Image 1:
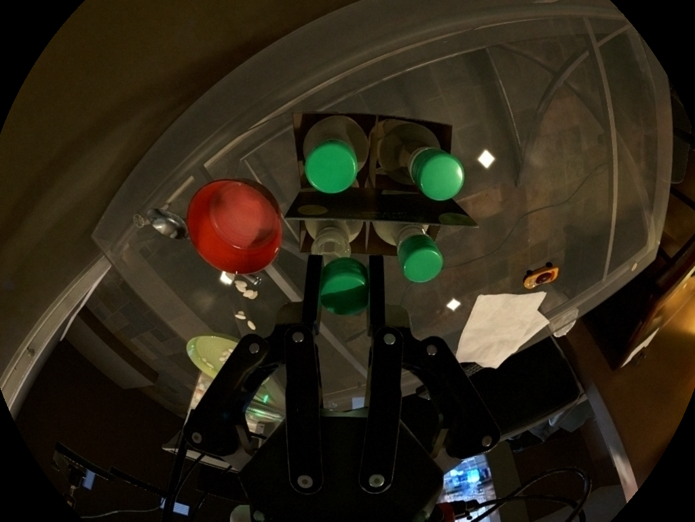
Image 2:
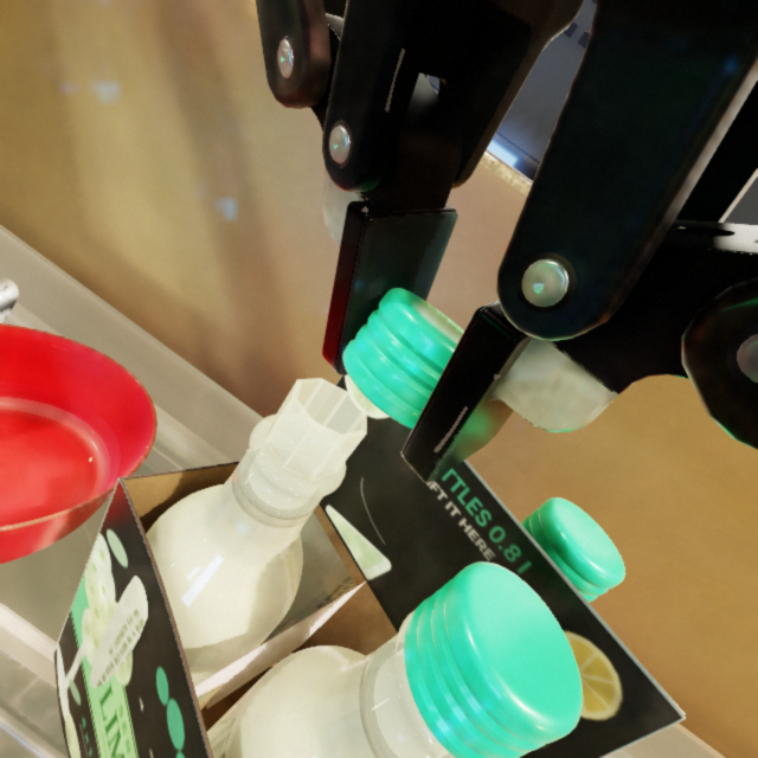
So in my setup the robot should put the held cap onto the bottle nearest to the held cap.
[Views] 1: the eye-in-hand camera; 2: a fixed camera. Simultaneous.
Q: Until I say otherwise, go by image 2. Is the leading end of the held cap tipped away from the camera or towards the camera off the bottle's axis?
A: towards
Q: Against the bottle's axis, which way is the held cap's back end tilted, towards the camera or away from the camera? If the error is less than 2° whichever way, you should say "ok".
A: away
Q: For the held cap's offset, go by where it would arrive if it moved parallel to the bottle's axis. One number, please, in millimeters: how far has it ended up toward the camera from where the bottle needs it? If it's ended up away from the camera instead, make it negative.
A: +2.9 mm
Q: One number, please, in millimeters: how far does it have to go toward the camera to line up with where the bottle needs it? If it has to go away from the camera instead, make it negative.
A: -2.9 mm
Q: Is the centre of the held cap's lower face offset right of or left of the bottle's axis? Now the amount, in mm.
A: 8.6 mm right
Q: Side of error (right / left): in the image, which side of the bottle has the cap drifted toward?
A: Right
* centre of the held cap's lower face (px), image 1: [345, 277]
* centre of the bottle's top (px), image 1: [329, 265]
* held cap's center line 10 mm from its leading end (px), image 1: [345, 287]
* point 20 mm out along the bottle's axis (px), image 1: [327, 287]
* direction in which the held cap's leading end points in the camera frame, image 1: [-0.01, -0.47, 0.88]
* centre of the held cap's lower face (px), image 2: [391, 390]
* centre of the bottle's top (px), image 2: [331, 406]
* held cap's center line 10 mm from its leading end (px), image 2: [421, 353]
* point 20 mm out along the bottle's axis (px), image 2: [377, 338]
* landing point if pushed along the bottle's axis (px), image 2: [358, 434]
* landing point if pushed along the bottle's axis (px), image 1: [344, 263]
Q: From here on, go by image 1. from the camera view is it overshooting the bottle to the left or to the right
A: to the right
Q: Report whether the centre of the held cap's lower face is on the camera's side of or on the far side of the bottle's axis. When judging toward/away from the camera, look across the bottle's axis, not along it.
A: camera's side
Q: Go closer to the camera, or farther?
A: Farther.
